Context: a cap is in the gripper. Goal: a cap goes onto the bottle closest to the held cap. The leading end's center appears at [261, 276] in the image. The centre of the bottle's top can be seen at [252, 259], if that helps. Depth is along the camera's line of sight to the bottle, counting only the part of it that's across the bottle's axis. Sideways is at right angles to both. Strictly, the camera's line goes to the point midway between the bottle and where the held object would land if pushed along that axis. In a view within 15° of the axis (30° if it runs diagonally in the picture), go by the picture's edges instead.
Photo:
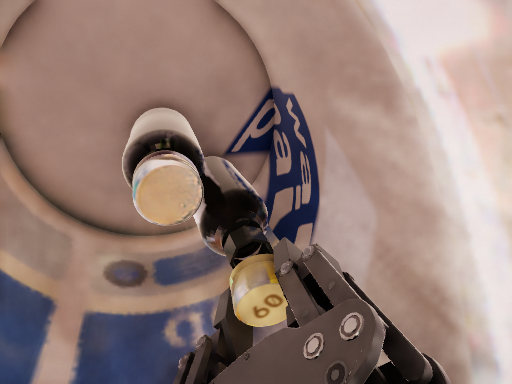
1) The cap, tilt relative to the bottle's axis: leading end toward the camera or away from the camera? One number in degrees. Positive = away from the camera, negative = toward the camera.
-2
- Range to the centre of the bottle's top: 16.1 cm
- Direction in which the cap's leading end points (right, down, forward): [-0.14, -0.49, 0.86]
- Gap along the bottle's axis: 13.8 mm
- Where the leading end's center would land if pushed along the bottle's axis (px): [251, 259]
